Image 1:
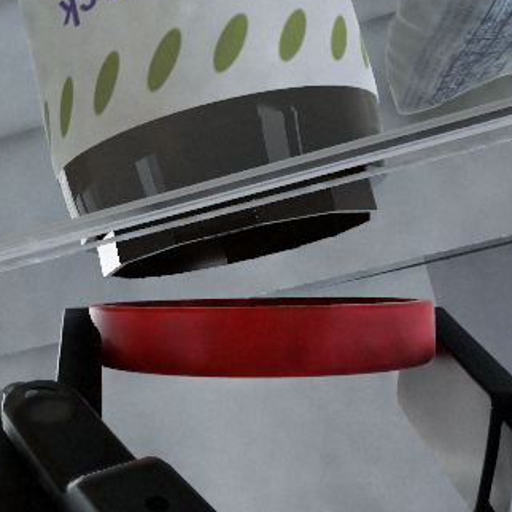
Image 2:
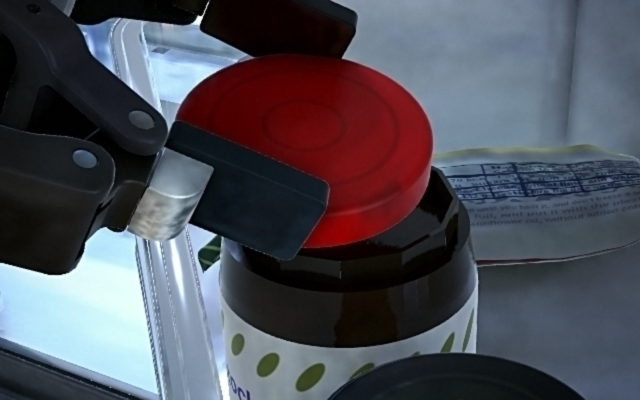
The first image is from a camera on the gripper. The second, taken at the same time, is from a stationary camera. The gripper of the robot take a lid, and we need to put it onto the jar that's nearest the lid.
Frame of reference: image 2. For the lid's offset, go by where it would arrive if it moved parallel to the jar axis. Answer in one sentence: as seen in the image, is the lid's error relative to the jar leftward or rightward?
Its error is leftward.
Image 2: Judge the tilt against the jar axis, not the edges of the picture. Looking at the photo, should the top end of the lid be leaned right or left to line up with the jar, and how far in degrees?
Left, 5°
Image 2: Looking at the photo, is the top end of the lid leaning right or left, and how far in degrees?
Right, 5°
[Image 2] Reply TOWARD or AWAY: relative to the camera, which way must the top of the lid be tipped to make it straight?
AWAY
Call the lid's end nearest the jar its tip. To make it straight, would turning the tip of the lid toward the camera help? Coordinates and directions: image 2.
Yes
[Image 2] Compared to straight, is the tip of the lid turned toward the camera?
No
